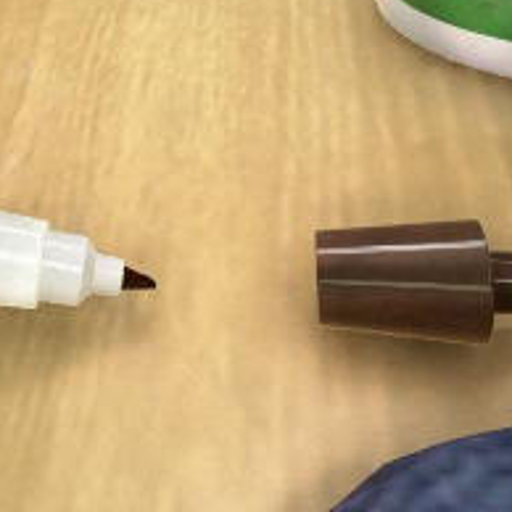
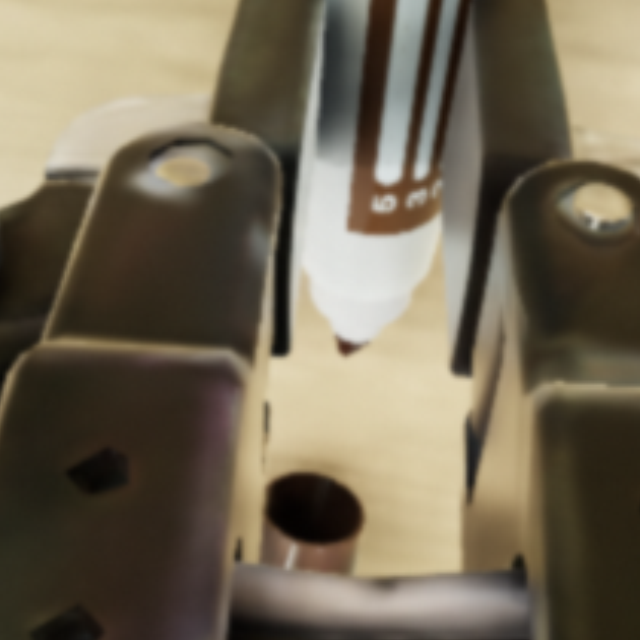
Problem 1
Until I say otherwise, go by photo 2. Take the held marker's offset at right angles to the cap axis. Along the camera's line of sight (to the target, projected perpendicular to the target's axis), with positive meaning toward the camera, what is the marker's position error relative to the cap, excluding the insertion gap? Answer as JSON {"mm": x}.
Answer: {"mm": -3.0}
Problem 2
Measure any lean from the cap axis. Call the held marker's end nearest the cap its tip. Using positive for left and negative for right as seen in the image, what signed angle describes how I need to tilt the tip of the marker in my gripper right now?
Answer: 5°
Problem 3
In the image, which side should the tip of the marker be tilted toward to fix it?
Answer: Left
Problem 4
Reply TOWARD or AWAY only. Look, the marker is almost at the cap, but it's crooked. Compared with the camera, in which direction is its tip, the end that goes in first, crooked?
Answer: AWAY
